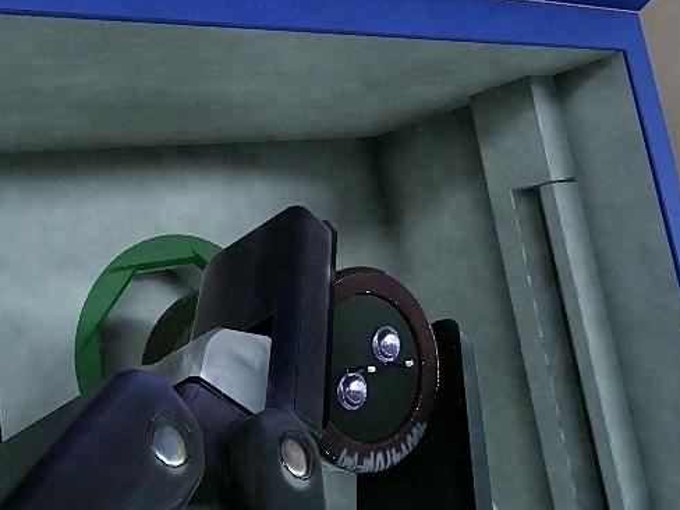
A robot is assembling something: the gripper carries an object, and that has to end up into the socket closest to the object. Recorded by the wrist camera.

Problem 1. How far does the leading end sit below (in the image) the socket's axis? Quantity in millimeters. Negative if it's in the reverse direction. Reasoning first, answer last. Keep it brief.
Leading end at (210, 370), socket at (181, 347)
Gap along the axis ≈ 6.4 mm
Pushed straight in, it lands at (192, 372)
Its miss has a component of 26.0 px down in the image
Scale that way ≈ 5.33 px/mm
Offset = 26.0 / 5.33 = 4.9 mm
Answer: +4.9

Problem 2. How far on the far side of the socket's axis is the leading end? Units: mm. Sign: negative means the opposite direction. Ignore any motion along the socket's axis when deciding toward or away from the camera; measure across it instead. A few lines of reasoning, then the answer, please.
Leading end at (210, 370), socket at (181, 347)
Gap along the axis ≈ 6.4 mm
Pushed straight in, it lands at (192, 372)
Its miss has a component of 8.7 px farther from the camera
Scale that way ≈ 4.51 px/mm
Offset = 8.7 / 4.51 = 1.9 mm
Answer: +1.9

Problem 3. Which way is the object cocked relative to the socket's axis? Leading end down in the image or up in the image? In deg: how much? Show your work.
Leading end at (210, 370)
50 mm back along its center line: (388, 366)
If it were straight, that would be at (391, 353)
The difference has a component of 12.2 px down in the image
At about 6.93 px/mm, that's 12.2 / 6.93 = 1.8 mm
Its back end leans asin(1.8 / 50) = 2° that way, so its leading end points up in the image
Answer: 2 degrees up

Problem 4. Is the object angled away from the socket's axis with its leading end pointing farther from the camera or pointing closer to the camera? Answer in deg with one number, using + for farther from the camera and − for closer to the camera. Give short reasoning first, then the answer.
Leading end at (210, 370)
50 mm back along its center line: (388, 366)
If it were straight, that would be at (391, 353)
The difference has a component of 4.2 px closer to the camera
At about 4.86 px/mm, that's 4.2 / 4.86 = 0.9 mm
Its back end leans asin(0.9 / 50) = 1° that way, so its leading end points farther from the camera
Answer: +1

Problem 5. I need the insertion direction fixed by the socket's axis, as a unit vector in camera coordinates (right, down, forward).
[-0.66, 0.25, 0.71]

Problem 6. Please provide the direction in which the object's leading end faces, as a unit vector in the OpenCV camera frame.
[-0.65, 0.22, 0.73]

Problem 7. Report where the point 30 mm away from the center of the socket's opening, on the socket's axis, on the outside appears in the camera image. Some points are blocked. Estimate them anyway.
(274, 335)
